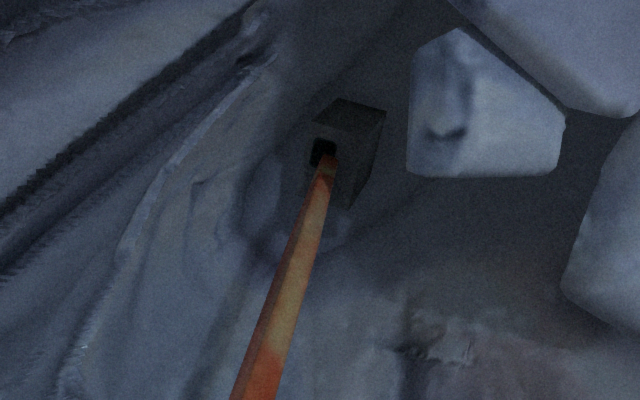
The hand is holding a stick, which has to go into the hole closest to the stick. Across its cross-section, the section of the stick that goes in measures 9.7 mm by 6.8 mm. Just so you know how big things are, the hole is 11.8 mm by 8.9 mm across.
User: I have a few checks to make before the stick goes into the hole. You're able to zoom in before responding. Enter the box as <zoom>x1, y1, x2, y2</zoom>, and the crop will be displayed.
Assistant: <zoom>250, 110, 350, 210</zoom>
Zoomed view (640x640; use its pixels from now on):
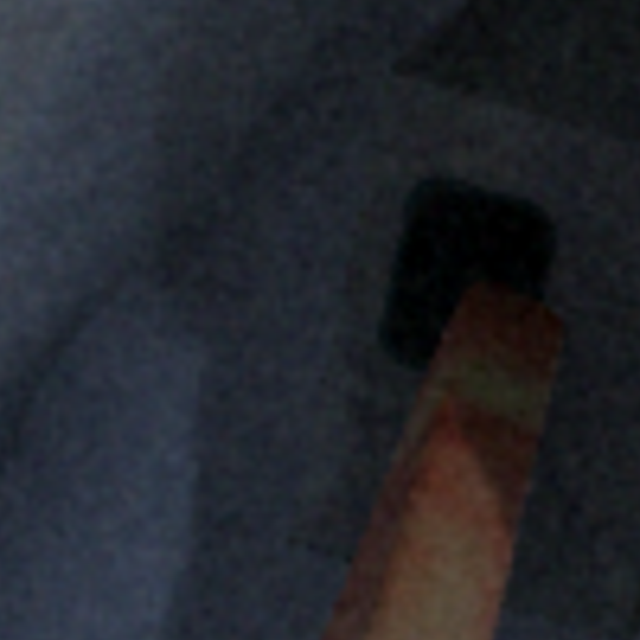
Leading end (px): (506, 324)
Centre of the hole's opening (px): (467, 285)
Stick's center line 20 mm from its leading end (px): (468, 442)
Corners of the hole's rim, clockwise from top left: (420, 180), (553, 219), (513, 388), (383, 350)
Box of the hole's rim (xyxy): [383, 180, 553, 388]
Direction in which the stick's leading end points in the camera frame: [0.13, -0.40, 0.91]
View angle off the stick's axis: 22°
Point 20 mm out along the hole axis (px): (383, 375)
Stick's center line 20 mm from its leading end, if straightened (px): (424, 419)
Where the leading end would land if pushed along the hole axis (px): (519, 309)
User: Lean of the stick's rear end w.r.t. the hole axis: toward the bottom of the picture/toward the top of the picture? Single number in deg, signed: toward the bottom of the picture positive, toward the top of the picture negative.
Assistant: 4
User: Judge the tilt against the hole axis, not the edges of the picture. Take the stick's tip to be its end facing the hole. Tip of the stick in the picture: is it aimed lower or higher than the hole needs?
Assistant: higher
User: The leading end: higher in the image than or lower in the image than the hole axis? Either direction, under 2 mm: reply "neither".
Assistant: neither
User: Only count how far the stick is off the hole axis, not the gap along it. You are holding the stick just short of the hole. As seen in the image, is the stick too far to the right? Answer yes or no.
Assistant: Yes
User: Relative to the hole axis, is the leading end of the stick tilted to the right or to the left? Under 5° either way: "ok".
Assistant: Left
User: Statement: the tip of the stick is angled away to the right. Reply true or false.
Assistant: false
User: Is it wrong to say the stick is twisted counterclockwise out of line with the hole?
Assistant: Yes
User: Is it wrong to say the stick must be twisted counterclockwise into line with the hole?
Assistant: No
